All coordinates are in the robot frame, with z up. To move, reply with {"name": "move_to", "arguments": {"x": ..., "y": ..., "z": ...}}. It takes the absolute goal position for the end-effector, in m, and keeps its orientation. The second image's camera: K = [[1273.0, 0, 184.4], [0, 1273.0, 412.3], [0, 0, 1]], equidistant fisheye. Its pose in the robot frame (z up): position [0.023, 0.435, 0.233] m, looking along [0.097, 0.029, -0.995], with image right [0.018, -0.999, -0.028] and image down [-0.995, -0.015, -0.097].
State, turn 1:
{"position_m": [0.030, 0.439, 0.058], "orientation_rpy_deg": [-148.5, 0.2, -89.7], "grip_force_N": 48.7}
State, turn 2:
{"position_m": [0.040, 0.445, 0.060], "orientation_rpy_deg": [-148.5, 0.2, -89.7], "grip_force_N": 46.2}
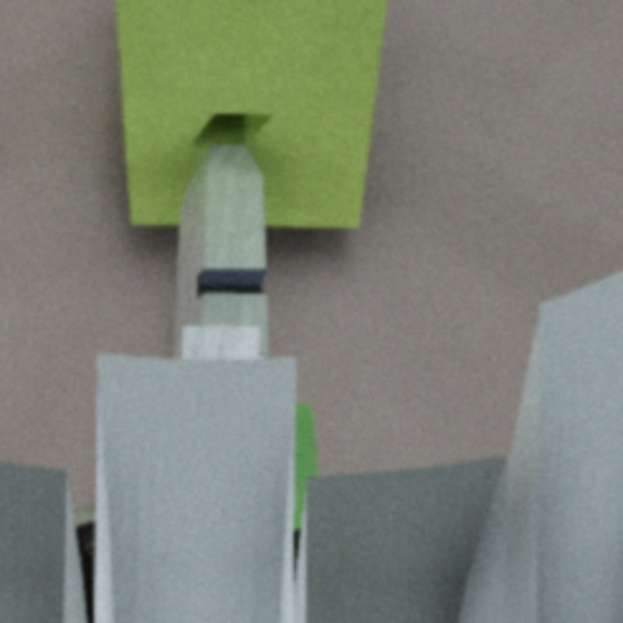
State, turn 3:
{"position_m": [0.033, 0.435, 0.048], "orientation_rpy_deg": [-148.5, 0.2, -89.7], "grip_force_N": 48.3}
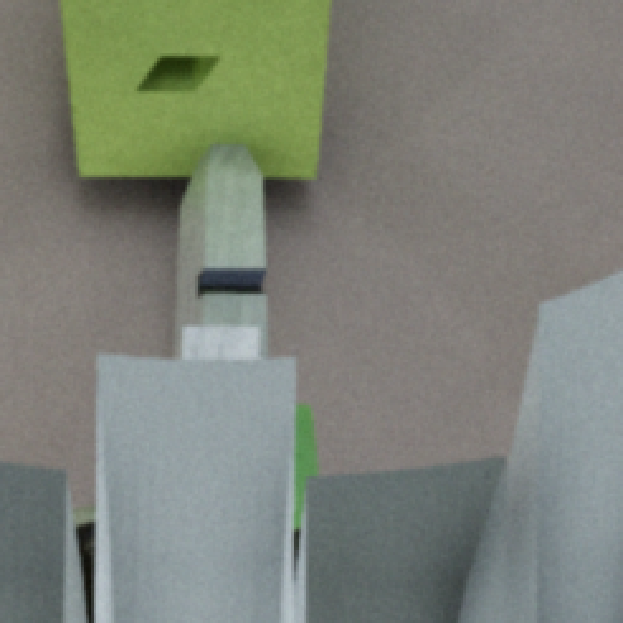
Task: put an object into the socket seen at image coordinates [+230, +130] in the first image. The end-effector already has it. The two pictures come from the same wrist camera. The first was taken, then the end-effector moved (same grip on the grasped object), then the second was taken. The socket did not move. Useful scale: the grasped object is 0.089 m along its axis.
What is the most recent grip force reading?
48.3 N
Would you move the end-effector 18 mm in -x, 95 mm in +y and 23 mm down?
{"name": "move_to", "arguments": {"x": 0.015, "y": 0.530, "z": 0.025}}
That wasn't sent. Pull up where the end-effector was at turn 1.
[0.030, 0.439, 0.058]
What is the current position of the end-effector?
[0.033, 0.435, 0.048]
